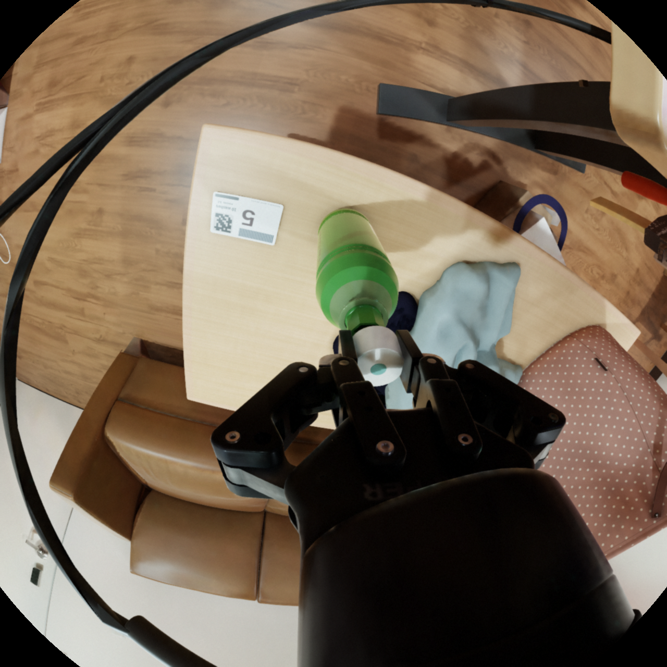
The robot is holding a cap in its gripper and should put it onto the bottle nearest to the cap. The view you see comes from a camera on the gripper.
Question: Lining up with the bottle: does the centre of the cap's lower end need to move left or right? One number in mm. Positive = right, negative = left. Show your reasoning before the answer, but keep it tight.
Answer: Leading end at [373, 344], bottle at [367, 338]
Gap along the axis ≈ 5.5 mm
Pushed straight on, it lands at [372, 339]
Its miss has a component of 4.6 px right
Scale that way ≈ 1.62 px/mm
Offset = 4.6 / 1.62 = 2.8 mm
Answer: -2.8

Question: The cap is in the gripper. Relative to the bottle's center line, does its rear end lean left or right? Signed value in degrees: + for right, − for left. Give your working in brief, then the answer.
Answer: Leading end at [373, 344]
20 mm back along its center line: [378, 368]
If it were straight, that would be at [378, 368]
The difference has a component of 0.0 px left
At about 1.81 px/mm, that's 0.0 / 1.81 = 0.0 mm
Its rear end leans asin(0.0 / 20) = 0° that way
Answer: 0

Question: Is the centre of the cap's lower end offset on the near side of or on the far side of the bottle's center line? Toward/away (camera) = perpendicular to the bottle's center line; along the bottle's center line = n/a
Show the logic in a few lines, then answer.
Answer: Leading end at [373, 344], bottle at [367, 338]
Gap along the axis ≈ 5.5 mm
Pushed straight on, it lands at [372, 339]
Its miss has a component of 2.0 px to the far side
Scale that way ≈ 1.24 px/mm
Offset = 2.0 / 1.24 = 1.6 mm
Answer: far side

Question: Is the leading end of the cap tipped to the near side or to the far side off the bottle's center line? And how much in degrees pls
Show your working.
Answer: Leading end at [373, 344]
20 mm back along its center line: [378, 368]
If it were straight, that would be at [378, 368]
The difference has a component of 0.3 px to the far side
At about 1.25 px/mm, that's 0.3 / 1.25 = 0.2 mm
Its rear end leans asin(0.2 / 20) = 1° that way, so its leading end points to the near side
Answer: near side, 1°

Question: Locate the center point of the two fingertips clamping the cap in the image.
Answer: [372, 344]

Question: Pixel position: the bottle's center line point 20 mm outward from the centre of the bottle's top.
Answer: [371, 360]

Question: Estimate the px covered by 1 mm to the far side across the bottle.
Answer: 1.3

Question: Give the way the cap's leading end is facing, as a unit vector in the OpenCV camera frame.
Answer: [-0.04, -0.62, 0.78]
